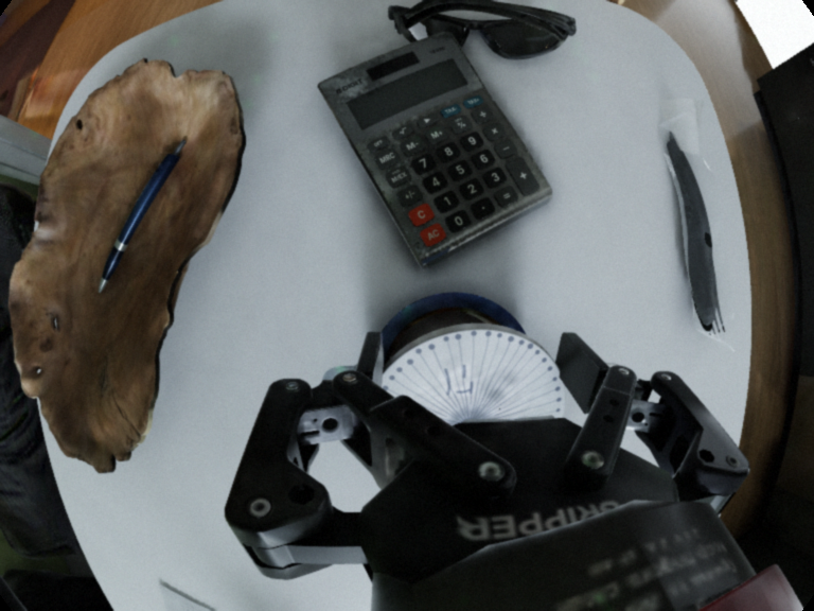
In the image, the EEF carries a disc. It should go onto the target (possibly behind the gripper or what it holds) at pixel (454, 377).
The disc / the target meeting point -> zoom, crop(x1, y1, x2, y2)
crop(260, 220, 610, 570)
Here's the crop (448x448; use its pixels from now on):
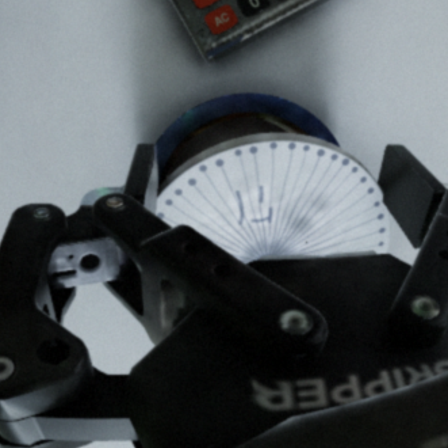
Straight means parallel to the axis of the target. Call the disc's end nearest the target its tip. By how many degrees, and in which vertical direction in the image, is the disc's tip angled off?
20° up
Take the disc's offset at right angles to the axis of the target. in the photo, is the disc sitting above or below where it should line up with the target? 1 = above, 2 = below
2
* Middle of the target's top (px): (248, 201)
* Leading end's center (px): (265, 248)
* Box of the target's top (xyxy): [138, 93, 352, 301]
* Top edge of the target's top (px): (249, 89)
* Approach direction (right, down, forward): [0.00, 0.01, 1.00]
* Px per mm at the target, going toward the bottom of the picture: 2.2
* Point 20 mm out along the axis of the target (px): (255, 211)
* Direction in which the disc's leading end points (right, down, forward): [0.00, -0.33, 0.94]
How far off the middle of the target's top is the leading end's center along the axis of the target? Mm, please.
Unclear when looking along the axis: probably 9 to 29 mm. A look from the side would settle it.
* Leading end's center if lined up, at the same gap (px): (255, 211)
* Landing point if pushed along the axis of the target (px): (257, 235)
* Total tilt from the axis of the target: 20 degrees
